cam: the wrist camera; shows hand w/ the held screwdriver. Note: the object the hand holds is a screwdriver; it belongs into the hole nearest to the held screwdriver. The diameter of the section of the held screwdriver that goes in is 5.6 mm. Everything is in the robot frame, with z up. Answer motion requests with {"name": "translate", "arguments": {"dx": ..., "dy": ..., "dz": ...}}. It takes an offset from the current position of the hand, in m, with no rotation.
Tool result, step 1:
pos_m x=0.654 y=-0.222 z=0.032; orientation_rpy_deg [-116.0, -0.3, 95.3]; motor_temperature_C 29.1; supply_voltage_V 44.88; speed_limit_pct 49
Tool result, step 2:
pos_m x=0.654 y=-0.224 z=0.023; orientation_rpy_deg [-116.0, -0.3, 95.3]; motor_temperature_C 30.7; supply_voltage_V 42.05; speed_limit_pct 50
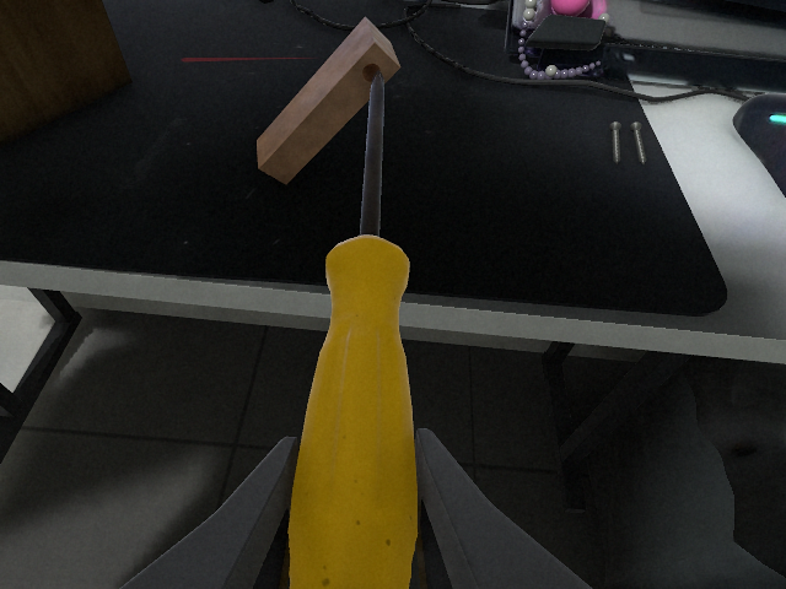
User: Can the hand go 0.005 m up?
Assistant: {"name": "translate", "arguments": {"dx": 0.000, "dy": 0.000, "dz": 0.005}}

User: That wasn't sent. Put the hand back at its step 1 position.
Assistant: {"name": "translate", "arguments": {"dx": 0.000, "dy": 0.002, "dz": 0.009}}
